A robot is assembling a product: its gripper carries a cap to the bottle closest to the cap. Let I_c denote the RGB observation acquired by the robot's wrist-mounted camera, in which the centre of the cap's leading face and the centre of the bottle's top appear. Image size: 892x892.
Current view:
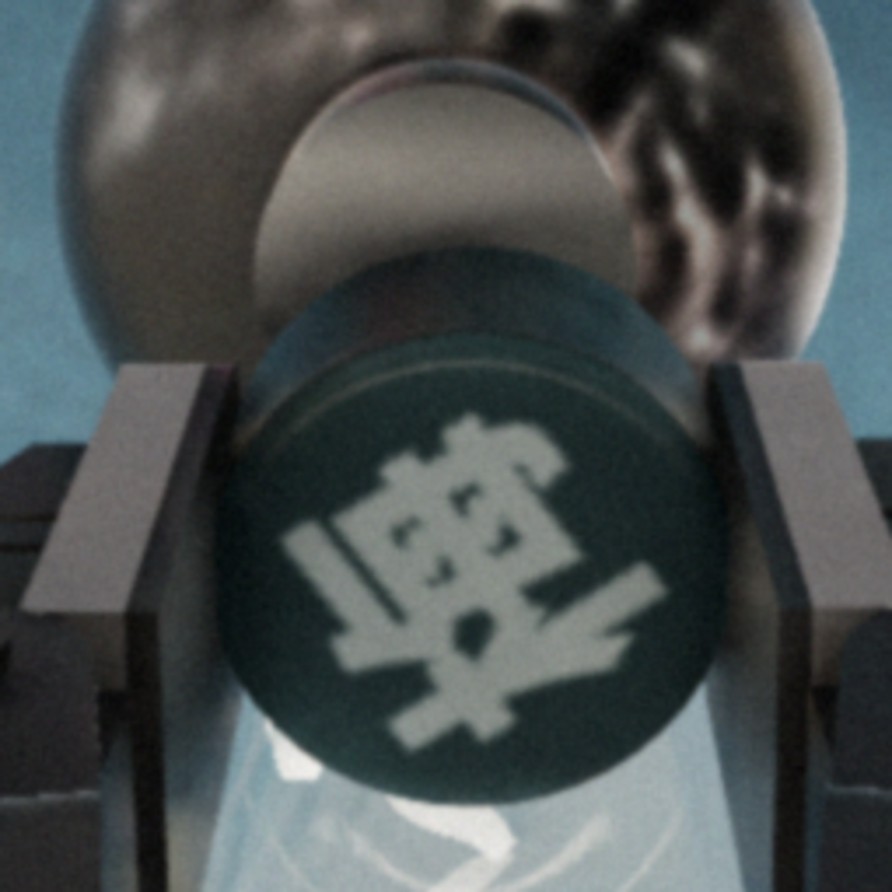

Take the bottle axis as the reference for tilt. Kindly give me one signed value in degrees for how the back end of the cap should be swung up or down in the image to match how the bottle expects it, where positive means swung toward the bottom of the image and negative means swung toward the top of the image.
-11°
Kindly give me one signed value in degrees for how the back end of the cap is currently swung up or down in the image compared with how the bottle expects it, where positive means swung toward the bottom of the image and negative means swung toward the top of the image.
+11°
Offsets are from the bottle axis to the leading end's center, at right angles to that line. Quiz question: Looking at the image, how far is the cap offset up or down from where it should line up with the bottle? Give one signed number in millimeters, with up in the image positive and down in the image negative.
-11 mm
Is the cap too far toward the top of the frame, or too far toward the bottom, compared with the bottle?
Too far toward the bottom
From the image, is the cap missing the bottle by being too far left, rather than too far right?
No
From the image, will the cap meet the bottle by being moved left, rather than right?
Yes
